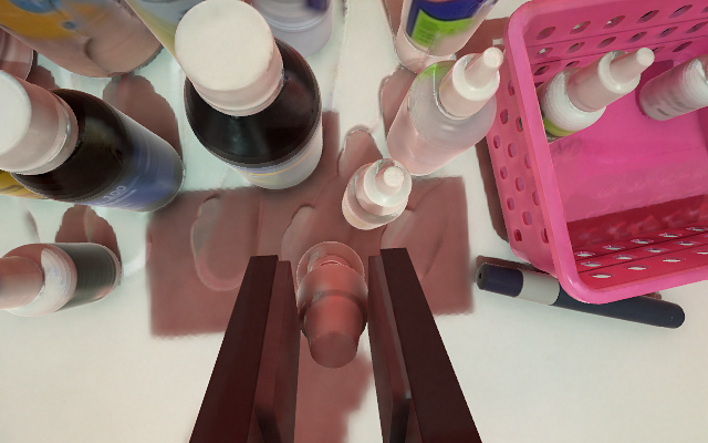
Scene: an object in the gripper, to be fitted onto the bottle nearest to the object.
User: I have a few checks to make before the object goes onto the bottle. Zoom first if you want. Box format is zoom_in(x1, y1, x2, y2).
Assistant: zoom_in(240, 270, 380, 410)
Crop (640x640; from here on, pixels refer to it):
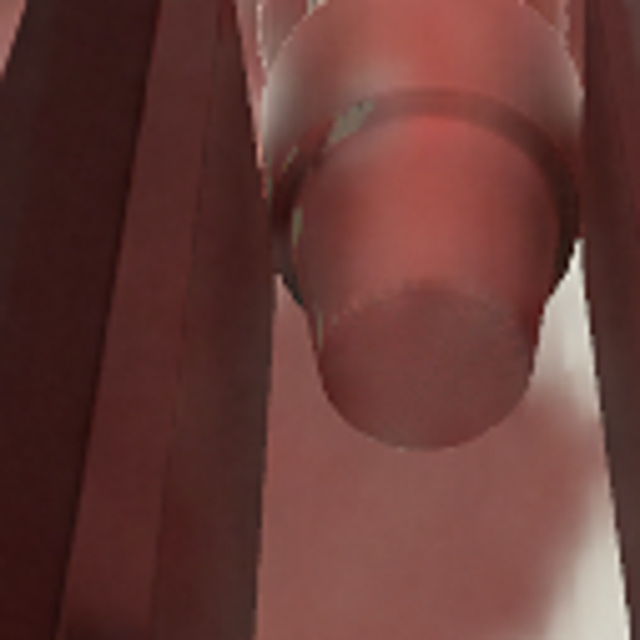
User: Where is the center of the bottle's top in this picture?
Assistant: (414, 46)
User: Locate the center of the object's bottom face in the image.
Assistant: (422, 113)
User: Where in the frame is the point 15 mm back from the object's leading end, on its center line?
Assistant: (425, 258)
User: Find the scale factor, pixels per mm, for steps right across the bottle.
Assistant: 12.0
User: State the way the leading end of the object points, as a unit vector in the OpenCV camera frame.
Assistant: [-0.07, -0.31, 0.95]
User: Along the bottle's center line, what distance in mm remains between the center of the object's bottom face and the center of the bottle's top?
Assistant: Hard to tell when looking along the axis: roughly 29 to 43 mm. A look from the side would help.
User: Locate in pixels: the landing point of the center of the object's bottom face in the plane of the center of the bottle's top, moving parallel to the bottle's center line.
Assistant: (418, 50)
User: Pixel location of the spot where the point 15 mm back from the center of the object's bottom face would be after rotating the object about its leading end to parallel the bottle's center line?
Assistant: (426, 156)
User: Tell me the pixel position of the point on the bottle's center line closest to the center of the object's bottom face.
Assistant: (418, 108)
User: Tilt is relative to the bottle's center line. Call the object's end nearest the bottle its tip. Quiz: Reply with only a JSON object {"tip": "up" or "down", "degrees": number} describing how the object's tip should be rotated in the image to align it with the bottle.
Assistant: {"tip": "down", "degrees": 21}
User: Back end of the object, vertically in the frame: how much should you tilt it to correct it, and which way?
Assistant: 21°, up
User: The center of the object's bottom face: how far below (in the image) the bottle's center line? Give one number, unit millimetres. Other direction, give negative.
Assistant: 0
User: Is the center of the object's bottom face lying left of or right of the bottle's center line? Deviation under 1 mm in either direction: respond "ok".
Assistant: ok
